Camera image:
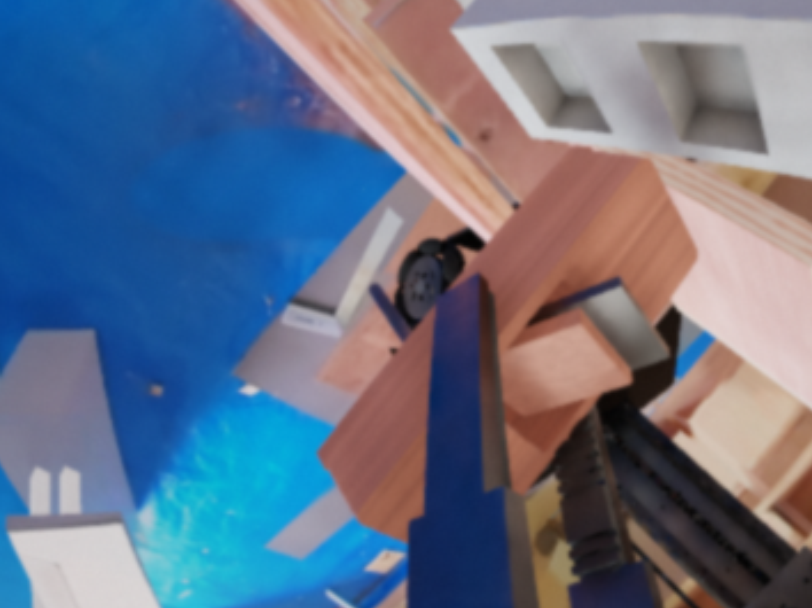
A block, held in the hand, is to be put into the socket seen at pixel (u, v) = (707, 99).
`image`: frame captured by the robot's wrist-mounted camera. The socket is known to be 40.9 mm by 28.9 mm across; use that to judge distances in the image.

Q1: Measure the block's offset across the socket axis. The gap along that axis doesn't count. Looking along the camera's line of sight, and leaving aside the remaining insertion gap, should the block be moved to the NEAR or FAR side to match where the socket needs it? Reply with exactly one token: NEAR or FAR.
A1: NEAR

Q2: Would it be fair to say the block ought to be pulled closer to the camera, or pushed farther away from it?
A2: pulled

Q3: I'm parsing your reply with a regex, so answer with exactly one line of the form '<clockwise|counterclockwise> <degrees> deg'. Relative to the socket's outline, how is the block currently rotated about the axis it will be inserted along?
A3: counterclockwise 10 deg

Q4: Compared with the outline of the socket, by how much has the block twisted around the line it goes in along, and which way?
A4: Anticlockwise, 10°.

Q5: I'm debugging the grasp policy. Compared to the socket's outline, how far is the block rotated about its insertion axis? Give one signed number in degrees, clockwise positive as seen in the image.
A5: -10°

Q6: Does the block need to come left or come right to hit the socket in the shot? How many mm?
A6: Right, 5.3 mm

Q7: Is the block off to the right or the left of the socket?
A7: It's off to the left.

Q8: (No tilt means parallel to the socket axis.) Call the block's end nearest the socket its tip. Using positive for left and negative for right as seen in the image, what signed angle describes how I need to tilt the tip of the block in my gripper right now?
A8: 10°

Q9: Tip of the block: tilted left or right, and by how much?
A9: Right by 10°

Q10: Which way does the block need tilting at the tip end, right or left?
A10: Left
